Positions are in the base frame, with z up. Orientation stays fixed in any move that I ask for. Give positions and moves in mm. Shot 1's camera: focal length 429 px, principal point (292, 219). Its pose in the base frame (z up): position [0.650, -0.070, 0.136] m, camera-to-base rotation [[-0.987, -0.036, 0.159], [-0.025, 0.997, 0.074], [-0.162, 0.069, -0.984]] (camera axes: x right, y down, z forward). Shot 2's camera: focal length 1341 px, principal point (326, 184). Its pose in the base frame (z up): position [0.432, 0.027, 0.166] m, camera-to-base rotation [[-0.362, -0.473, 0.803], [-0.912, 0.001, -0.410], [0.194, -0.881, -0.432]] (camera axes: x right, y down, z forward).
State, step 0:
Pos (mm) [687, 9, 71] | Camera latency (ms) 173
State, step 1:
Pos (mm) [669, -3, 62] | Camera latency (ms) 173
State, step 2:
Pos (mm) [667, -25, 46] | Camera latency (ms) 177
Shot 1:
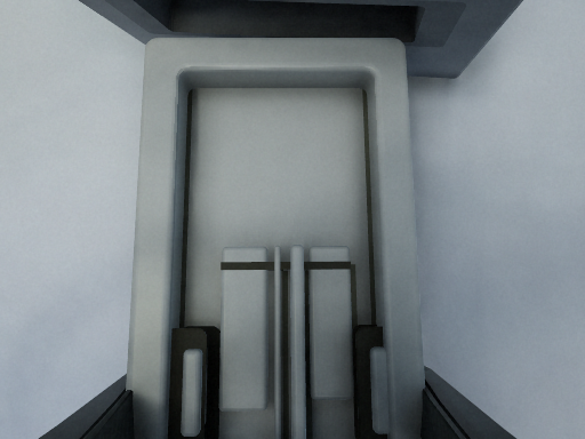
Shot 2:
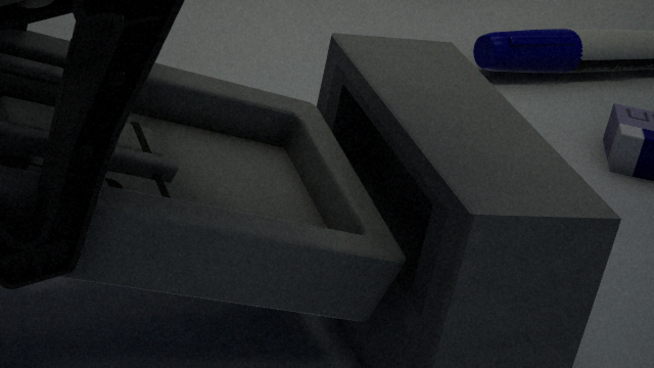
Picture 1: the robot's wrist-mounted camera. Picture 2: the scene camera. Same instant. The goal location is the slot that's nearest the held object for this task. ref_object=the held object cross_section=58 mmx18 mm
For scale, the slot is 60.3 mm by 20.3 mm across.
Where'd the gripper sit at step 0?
[687, 9, 71]
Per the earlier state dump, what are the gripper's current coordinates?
[667, -25, 46]
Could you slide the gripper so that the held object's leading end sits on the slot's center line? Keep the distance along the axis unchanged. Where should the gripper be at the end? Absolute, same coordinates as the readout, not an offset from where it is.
[665, -25, 54]
